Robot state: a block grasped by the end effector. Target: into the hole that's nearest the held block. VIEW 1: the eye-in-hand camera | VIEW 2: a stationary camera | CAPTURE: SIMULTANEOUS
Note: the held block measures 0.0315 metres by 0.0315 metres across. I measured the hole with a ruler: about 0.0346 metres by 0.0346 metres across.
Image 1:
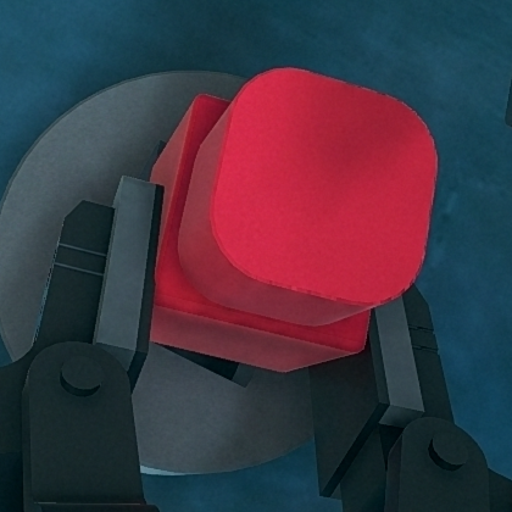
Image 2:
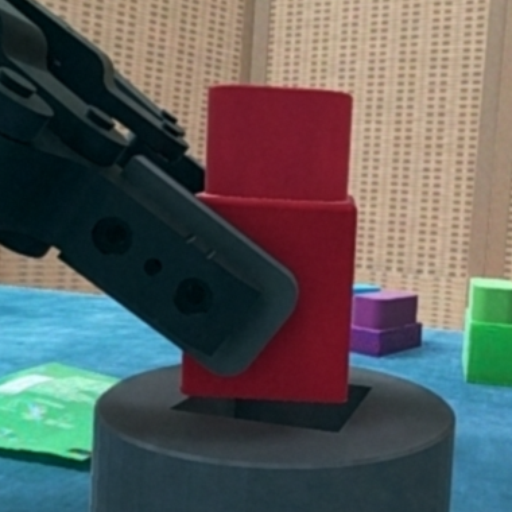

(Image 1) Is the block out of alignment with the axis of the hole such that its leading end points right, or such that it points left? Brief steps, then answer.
Leading end at (220, 267)
50 mm back along its center line: (309, 199)
If it were straight, that would be at (274, 188)
The difference has a component of 34.8 px right
At about 7.56 px/mm, that's 34.8 / 7.56 = 4.6 mm
Its top leans asin(4.6 / 50) = 5° that way, so its leading end points left
Answer: Left
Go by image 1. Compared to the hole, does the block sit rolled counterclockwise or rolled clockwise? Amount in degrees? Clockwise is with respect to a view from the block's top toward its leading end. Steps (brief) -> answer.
Across its leading end, its midline runs from (134, 245) to (303, 288)
Matched to the hole, that would run from (141, 225) to (297, 307)
So it's rolled about 14° counterclockwise
Answer: Counterclockwise, 14 degrees
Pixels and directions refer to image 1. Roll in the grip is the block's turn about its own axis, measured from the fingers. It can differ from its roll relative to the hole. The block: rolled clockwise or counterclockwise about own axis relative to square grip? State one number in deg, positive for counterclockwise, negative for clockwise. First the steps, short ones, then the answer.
Across its leading end, its midline runs from (134, 245) to (303, 288)
Square in the fingers, that would run from (133, 246) to (304, 286)
So it's rolled about 1° clockwise
Answer: -1
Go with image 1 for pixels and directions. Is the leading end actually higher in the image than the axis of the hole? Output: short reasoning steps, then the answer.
Leading end at (220, 267), hole at (201, 260)
Gap along the axis ≈ 6.2 mm
Pushed straight in, it lands at (215, 274)
Its miss has a component of 12.6 px toward the bottom of the picture
Scale that way ≈ 5.35 px/mm
Offset = 12.6 / 5.35 = 2.4 mm
Answer: No
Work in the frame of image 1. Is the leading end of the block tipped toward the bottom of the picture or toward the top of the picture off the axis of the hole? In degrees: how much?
Up, 1 degree
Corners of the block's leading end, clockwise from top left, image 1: (153, 161), (318, 206), (288, 374), (113, 333)
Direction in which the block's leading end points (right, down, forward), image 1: [-0.27, 0.22, 0.94]
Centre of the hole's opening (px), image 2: (280, 397)
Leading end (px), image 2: (272, 371)
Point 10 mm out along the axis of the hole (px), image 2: (282, 351)
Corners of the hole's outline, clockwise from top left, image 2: (168, 409), (237, 370), (372, 386), (338, 432)
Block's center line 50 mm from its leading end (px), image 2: (281, 133)
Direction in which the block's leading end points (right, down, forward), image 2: [-0.05, 0.99, 0.13]
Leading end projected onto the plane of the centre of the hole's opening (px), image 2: (270, 400)
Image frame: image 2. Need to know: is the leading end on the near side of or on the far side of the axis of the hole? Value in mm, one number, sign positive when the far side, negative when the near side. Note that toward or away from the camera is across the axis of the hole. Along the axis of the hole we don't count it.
-2.8
